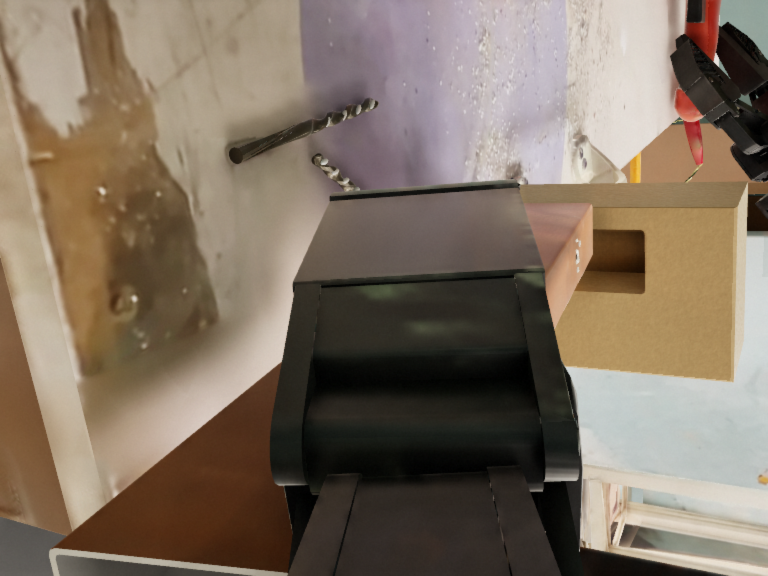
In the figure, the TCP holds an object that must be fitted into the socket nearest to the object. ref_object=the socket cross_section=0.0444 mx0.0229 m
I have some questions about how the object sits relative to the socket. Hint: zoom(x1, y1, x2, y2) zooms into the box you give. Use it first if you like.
zoom(350, 30, 690, 370)
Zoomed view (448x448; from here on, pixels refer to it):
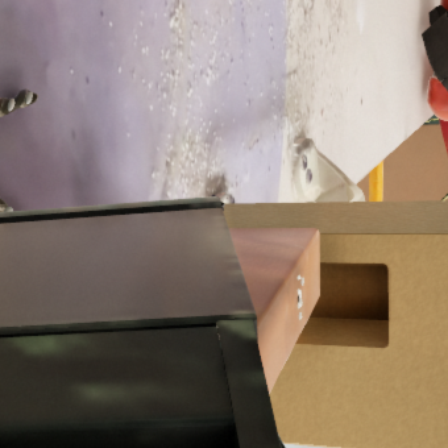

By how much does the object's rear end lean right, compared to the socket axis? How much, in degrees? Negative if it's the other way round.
6

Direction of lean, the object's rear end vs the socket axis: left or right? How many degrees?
Right, 6°

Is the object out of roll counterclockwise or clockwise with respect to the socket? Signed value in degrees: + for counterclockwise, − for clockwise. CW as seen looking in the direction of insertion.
-1

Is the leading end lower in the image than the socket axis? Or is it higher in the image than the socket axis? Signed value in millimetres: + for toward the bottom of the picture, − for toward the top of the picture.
-13.5

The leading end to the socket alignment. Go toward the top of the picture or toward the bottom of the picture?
Down

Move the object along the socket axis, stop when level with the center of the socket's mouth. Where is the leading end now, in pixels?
(257, 248)

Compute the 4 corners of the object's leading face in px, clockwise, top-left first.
(162, 228), (319, 227), (320, 299), (166, 296)

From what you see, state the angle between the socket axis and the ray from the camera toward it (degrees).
22°

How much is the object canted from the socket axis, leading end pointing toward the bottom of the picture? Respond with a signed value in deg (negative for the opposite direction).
1

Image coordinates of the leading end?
(240, 263)

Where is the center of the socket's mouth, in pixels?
(303, 303)

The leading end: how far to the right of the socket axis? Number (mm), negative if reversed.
-13.4

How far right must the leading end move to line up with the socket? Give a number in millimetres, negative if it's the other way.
13.4

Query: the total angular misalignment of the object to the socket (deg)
6°
